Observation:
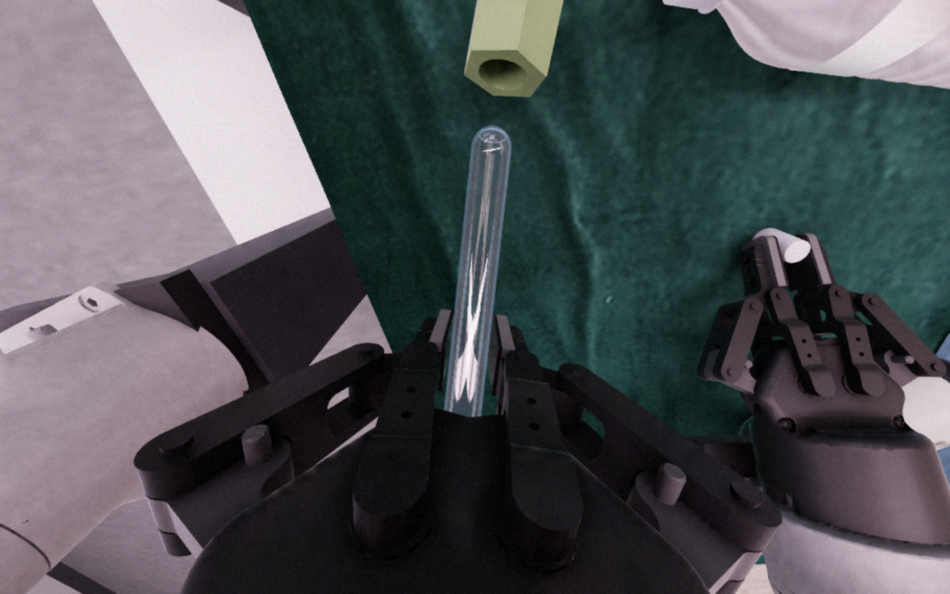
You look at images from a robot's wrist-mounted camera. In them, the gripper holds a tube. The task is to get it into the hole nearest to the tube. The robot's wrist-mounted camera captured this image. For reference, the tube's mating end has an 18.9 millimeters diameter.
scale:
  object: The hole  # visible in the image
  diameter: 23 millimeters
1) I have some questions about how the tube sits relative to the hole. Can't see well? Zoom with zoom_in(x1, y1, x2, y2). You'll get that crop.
zoom_in(350, 20, 620, 290)
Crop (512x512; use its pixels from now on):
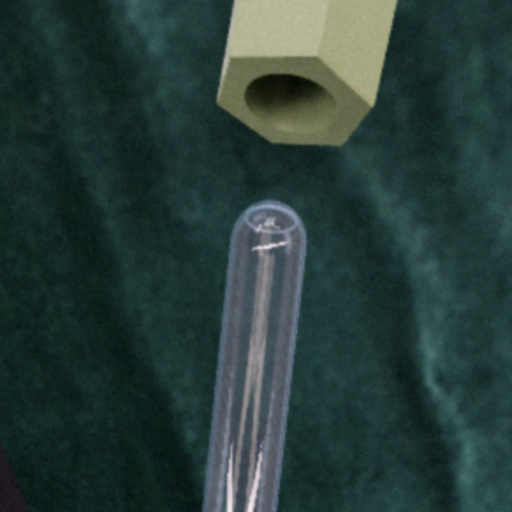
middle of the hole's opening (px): [291, 105]
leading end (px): [272, 205]
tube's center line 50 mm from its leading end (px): [250, 408]
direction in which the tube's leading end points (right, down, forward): [0.11, -0.99, -0.06]
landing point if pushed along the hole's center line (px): [291, 109]
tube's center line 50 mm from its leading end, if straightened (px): [233, 407]
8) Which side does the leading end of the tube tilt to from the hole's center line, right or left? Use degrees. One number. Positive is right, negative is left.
-5.1
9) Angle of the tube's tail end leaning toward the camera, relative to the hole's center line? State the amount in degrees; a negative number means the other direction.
5.6
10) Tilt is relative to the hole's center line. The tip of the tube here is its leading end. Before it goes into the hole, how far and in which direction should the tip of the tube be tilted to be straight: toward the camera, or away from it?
5.6° toward the camera
